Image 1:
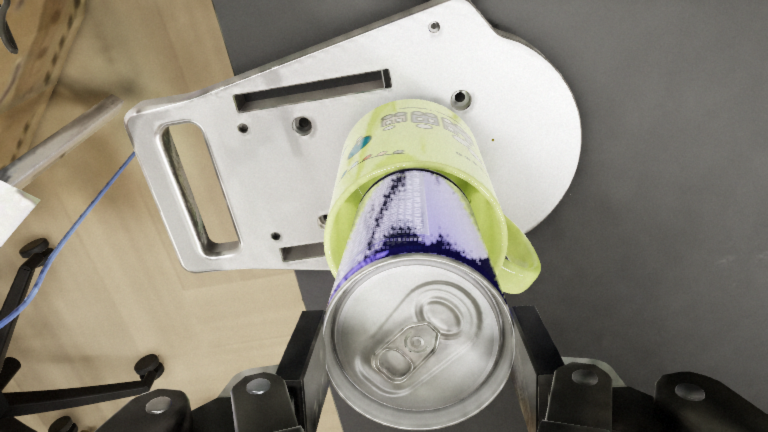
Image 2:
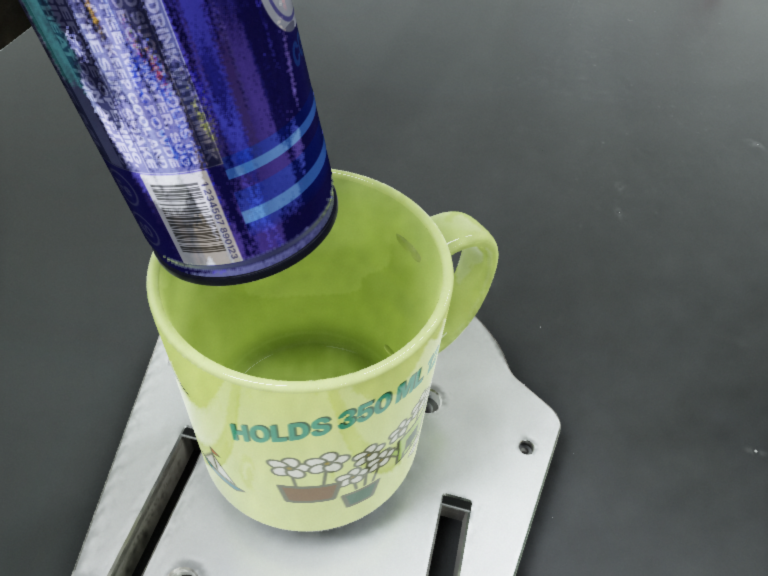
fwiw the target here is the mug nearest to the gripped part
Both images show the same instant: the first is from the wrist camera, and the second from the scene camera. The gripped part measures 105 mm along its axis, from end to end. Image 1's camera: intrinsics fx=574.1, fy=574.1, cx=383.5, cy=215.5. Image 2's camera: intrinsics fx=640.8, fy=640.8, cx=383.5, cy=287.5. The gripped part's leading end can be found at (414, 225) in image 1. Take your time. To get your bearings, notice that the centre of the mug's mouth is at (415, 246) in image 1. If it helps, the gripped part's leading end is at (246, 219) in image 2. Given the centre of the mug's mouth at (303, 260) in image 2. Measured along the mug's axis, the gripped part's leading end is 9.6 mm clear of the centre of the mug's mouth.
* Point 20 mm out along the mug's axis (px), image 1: (417, 270)
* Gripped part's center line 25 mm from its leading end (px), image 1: (414, 245)
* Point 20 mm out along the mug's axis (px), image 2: (301, 207)
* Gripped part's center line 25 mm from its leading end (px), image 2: (217, 142)
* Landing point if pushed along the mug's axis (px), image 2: (249, 244)
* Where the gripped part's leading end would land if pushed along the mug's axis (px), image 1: (413, 215)

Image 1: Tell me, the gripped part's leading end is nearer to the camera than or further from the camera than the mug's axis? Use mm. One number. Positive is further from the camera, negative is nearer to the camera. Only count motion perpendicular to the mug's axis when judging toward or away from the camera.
-17

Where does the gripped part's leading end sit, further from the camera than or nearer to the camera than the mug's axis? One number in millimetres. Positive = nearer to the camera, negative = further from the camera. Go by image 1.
17

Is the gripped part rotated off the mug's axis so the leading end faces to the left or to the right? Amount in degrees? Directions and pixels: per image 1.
Right, 1 degree

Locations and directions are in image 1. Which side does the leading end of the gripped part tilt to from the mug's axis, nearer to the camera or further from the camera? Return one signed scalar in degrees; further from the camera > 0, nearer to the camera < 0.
12

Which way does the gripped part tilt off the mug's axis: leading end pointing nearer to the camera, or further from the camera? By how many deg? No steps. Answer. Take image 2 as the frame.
Nearer, 5 degrees

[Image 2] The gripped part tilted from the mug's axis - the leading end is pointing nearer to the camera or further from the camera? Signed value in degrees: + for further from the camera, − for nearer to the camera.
-5

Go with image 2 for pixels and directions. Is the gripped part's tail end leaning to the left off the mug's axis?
Yes

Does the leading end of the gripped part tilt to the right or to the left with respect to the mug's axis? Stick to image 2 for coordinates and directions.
Right
